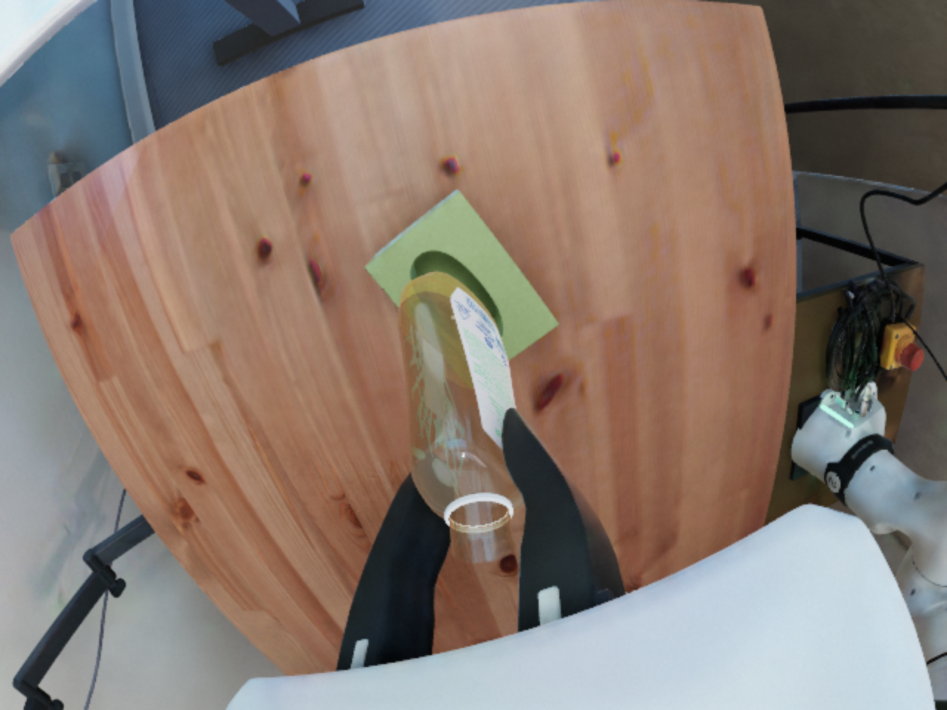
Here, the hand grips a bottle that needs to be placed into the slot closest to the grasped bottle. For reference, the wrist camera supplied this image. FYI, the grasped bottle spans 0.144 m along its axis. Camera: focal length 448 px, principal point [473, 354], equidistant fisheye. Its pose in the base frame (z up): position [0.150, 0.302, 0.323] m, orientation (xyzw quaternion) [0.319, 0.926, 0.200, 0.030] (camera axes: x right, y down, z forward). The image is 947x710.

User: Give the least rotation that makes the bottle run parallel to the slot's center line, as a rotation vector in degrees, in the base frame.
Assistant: [14, -8, 0]
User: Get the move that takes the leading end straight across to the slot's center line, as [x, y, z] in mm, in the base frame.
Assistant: [-2.3, 3.5, 0.0]
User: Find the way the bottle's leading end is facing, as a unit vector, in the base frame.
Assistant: [-0.14, -0.24, -0.96]
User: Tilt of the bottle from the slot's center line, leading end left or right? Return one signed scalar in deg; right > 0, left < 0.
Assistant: 0
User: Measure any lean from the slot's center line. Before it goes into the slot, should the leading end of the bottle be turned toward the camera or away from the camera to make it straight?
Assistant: away
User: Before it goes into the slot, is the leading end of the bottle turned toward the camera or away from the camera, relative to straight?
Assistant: toward
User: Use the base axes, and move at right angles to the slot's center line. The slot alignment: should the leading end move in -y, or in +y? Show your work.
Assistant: Move right ≈ 3.8 mm, along [-0.85, 0.53, 0.00]
Move away from the camera ≈ 1.8 mm, along [0.53, 0.85, 0.00]
y: 3.8 × 0.53 + 1.8 × 0.85 = 3.5 mm
Answer: +y
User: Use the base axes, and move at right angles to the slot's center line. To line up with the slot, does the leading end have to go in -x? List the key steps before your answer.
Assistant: Move right ≈ 3.8 mm, along [-0.85, 0.53, 0.00]
Move away from the camera ≈ 1.8 mm, along [0.53, 0.85, 0.00]
x: 3.8 × -0.85 + 1.8 × 0.53 = -2.3 mm
Answer: yes
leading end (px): [452, 315]
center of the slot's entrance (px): [457, 302]
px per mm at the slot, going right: 1.6
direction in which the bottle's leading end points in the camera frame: [-0.10, -0.62, 0.77]
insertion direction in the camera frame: [-0.07, -0.39, 0.92]
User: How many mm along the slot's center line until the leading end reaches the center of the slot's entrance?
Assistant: Unclear at this size: roughly 10 to 40 mm. A closer look would help.
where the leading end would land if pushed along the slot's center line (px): [451, 300]
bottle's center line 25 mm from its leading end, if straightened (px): [454, 329]
